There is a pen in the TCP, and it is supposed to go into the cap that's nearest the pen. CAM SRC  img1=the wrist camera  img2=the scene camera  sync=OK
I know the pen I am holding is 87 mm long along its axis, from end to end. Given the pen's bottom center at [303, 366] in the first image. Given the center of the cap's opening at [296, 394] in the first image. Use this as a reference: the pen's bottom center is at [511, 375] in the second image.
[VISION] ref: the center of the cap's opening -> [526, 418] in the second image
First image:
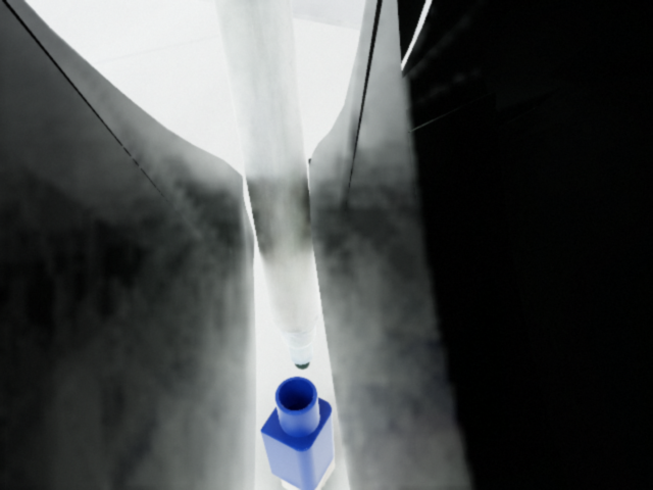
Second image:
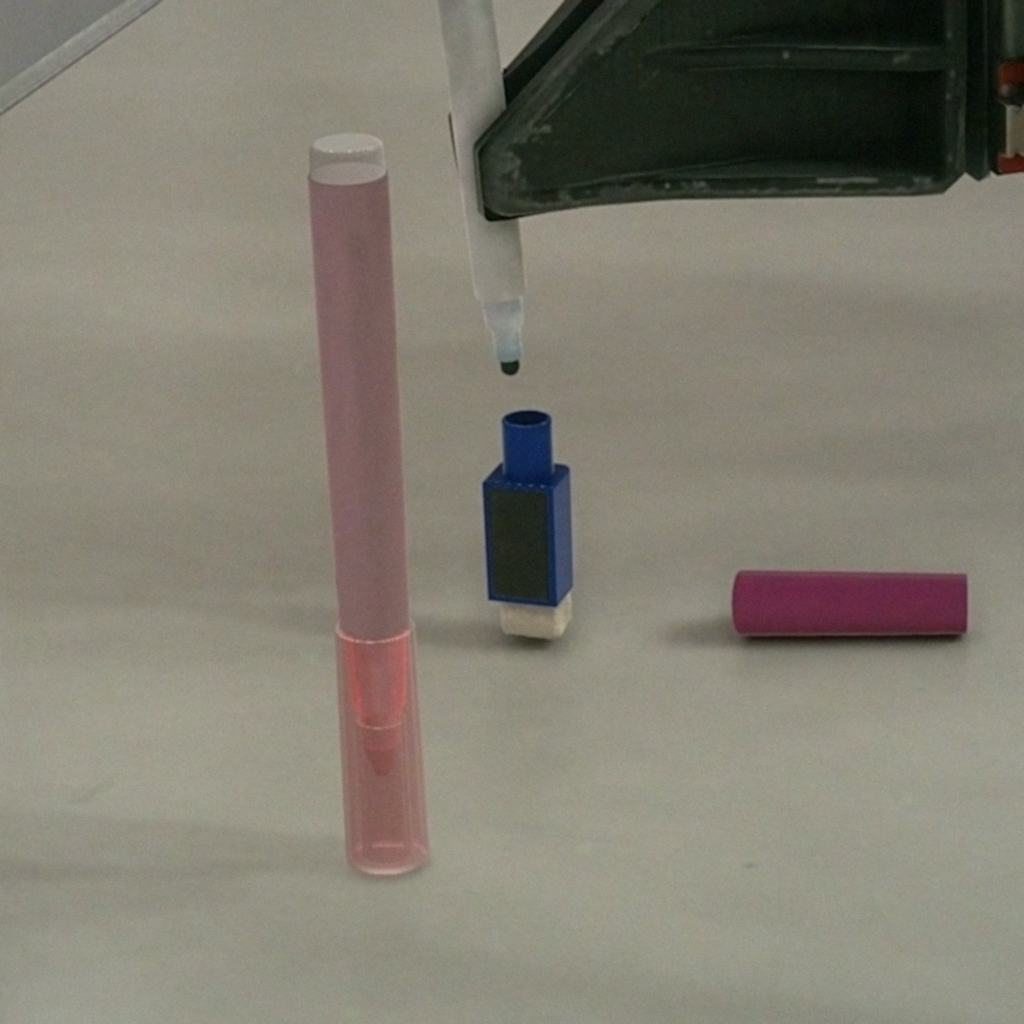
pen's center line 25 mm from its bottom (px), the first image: [291, 279]
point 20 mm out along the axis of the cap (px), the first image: [287, 339]
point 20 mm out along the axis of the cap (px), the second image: [522, 311]
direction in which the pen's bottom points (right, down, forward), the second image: [0.12, 0.91, 0.41]
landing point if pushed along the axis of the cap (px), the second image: [512, 415]
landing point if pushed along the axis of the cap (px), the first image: [305, 385]
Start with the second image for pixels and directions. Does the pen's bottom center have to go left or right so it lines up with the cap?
right
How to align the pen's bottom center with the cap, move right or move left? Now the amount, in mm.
2 mm right
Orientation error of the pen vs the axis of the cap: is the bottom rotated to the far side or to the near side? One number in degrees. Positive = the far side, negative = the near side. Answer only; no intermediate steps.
2
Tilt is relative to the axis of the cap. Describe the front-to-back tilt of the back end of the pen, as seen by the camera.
Leaning toward the camera
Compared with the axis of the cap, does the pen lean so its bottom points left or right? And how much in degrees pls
4 degrees right
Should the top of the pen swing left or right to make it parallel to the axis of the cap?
right
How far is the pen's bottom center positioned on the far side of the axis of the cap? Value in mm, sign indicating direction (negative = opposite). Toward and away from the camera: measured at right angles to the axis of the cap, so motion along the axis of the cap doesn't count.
2
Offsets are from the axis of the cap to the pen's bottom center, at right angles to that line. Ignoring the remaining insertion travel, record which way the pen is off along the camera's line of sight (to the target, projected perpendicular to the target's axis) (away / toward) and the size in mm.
Away, 2 mm
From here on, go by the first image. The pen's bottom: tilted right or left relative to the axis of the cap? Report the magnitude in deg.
0 degrees
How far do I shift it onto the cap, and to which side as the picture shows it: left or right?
2 mm to the left
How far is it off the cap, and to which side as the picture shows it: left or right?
2 mm to the right
